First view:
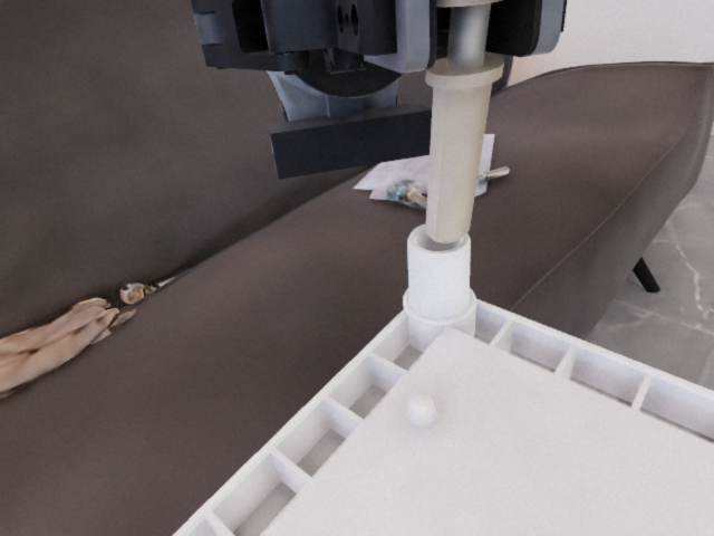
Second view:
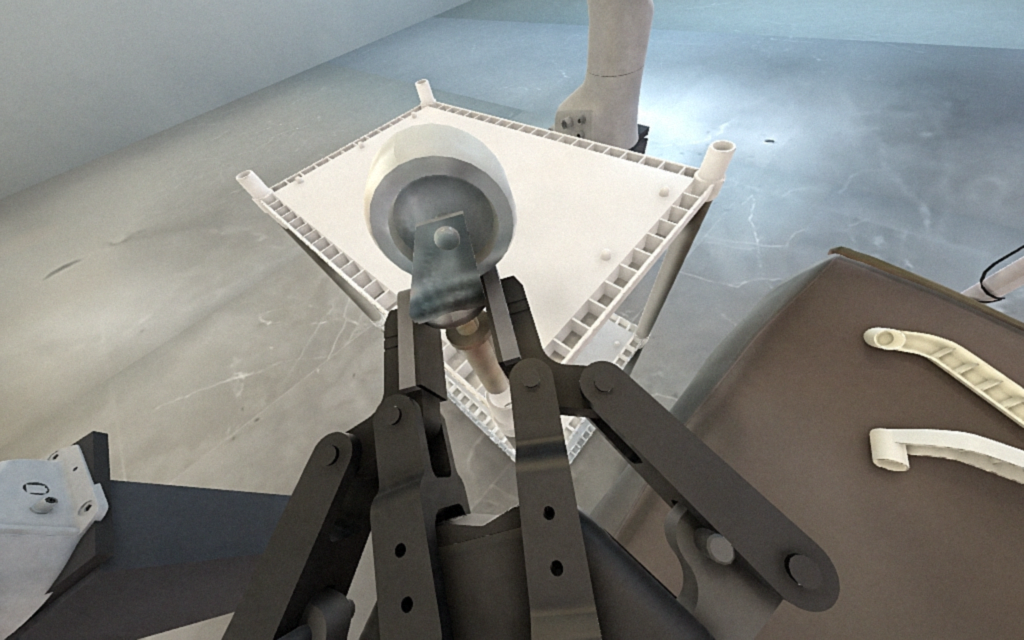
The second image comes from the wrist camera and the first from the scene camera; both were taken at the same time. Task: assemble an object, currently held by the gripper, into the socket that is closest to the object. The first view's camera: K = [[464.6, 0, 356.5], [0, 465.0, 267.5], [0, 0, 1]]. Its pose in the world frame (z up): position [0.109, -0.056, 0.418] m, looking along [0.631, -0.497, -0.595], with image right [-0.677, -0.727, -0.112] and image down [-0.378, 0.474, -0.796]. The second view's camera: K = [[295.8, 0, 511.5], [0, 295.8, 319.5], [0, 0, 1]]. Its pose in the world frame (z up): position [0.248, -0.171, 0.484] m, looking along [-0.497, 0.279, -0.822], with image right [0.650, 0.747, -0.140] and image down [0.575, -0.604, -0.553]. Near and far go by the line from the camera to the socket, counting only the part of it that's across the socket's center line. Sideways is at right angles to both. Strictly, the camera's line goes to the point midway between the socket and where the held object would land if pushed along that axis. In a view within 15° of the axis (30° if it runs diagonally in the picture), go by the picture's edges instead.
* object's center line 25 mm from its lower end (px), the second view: (487, 360)
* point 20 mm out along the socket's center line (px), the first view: (438, 180)
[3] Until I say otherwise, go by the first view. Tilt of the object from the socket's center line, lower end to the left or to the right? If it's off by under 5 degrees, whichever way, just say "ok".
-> ok
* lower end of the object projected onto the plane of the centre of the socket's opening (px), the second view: (499, 386)
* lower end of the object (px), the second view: (498, 384)
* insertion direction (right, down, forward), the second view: [0.14, 0.55, 0.82]
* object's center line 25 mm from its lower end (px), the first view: (450, 162)
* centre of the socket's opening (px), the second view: (503, 392)
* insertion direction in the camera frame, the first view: [0.11, 0.80, 0.60]
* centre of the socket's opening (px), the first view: (438, 237)
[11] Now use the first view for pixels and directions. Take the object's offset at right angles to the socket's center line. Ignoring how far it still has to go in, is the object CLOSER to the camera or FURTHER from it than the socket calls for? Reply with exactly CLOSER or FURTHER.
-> CLOSER
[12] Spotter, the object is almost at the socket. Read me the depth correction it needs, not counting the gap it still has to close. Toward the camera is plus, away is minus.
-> -3 mm
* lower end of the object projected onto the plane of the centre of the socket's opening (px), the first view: (446, 242)
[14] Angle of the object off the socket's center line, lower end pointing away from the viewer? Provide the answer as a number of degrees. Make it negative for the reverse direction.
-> 4.3
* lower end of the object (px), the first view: (446, 234)
